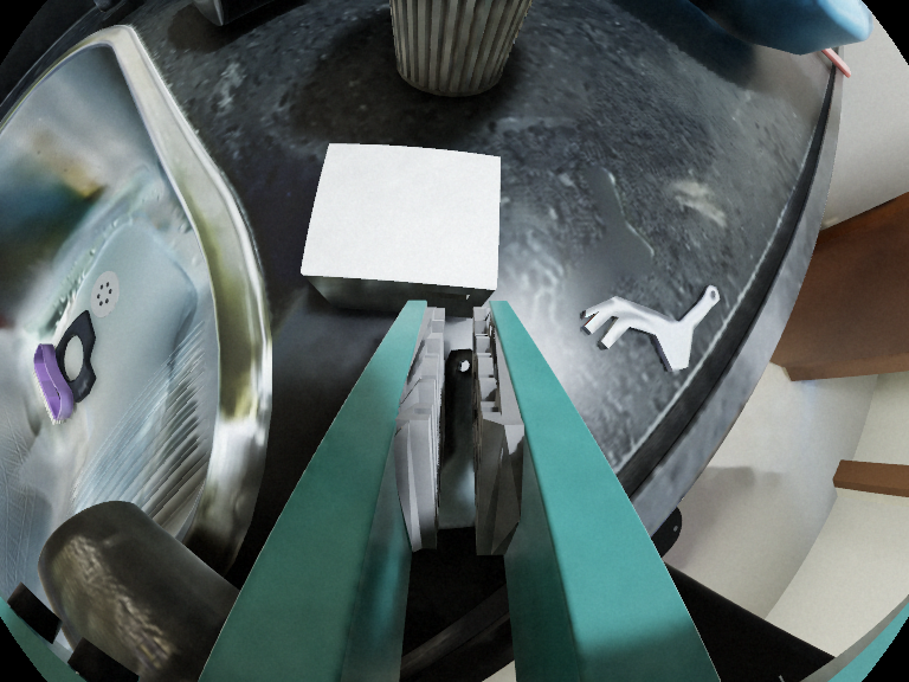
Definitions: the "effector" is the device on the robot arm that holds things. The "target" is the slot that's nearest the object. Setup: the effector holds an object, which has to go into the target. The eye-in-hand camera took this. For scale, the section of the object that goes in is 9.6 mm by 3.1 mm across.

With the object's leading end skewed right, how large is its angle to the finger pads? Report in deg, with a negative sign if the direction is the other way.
+4

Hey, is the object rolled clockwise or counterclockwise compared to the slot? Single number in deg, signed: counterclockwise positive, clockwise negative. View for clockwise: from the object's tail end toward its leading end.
+19

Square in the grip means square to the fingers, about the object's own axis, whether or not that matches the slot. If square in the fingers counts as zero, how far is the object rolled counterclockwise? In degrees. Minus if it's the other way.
+13

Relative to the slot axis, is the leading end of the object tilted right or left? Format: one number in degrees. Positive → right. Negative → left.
0

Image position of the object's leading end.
(465, 348)

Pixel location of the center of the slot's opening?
(444, 295)

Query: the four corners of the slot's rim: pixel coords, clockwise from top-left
(421, 291), (469, 295), (466, 300), (421, 296)

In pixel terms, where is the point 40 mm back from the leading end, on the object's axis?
(454, 511)

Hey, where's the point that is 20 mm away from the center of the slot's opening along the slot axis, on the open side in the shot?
(439, 377)

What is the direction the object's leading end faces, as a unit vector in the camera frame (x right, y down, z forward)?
[0.07, -0.99, 0.13]

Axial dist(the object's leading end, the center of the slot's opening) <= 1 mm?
no

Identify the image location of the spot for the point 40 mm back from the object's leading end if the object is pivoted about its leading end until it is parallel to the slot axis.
(454, 512)

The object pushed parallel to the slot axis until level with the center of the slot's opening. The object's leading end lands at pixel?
(468, 297)
